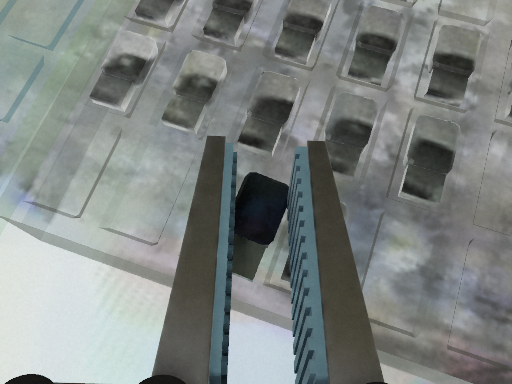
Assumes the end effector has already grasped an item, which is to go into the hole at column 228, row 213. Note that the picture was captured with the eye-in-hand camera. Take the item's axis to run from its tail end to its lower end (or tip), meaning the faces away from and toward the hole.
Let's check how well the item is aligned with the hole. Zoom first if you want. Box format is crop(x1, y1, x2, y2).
crop(100, 80, 400, 380)
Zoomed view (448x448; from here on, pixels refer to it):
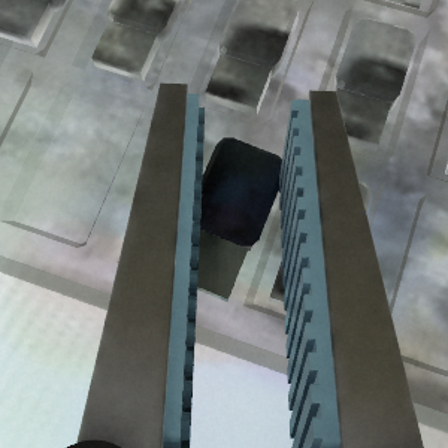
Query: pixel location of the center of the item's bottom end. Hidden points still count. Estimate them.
(226, 221)
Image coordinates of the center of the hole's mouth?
(191, 200)
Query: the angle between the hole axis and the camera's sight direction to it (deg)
19
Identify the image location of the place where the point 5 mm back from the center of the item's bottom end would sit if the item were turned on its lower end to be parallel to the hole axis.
(225, 214)
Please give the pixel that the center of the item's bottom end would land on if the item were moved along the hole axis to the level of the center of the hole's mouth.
(228, 232)
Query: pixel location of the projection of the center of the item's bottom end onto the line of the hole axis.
(188, 188)
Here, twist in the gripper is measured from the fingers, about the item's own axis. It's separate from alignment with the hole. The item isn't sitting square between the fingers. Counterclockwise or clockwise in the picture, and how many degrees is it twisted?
Clockwise, 20°
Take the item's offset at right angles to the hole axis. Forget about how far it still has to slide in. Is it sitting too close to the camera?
Yes
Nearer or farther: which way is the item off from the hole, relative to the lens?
Nearer
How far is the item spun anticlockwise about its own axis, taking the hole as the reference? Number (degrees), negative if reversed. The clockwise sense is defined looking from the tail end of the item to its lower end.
-2
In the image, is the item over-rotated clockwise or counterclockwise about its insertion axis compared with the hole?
clockwise
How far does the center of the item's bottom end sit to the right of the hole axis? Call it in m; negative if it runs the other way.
0.006
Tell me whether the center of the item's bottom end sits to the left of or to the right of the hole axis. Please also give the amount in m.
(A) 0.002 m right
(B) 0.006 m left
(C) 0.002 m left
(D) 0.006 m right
D
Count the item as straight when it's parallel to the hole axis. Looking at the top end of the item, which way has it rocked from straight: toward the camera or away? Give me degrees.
Toward the camera, 5°
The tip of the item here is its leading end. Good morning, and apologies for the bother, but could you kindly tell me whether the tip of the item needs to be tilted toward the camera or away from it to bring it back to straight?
Toward
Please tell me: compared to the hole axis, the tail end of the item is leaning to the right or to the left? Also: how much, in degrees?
3° right
